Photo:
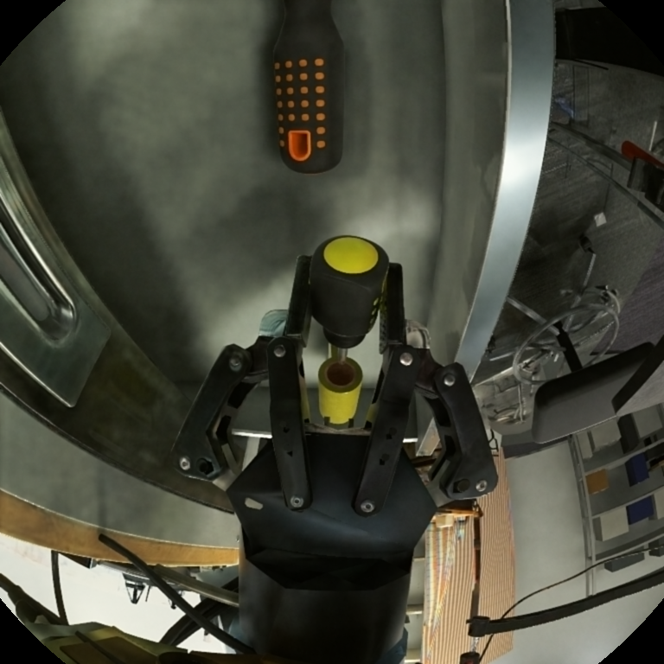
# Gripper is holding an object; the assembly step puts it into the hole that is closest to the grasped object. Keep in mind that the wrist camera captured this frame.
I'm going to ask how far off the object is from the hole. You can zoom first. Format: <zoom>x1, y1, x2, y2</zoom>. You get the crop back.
<zoom>270, 290, 420, 440</zoom>
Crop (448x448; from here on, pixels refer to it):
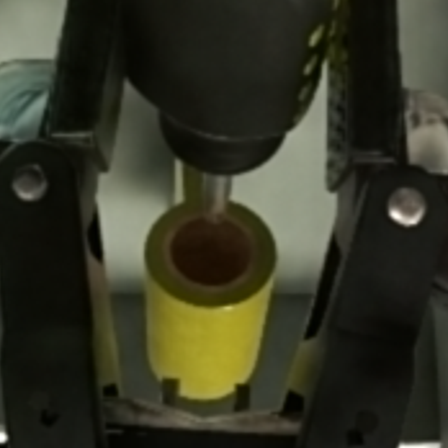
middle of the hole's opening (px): (211, 250)
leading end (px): (214, 221)
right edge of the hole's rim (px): (251, 253)
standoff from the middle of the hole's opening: 13.2 mm
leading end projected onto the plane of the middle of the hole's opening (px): (211, 252)
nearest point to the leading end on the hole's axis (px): (213, 219)
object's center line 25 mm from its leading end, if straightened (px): (219, 152)

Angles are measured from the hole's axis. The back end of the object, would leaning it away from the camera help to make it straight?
Yes

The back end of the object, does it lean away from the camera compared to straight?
No

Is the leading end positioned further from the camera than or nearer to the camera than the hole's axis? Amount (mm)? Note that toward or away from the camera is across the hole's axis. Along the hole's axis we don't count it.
0.5 mm nearer
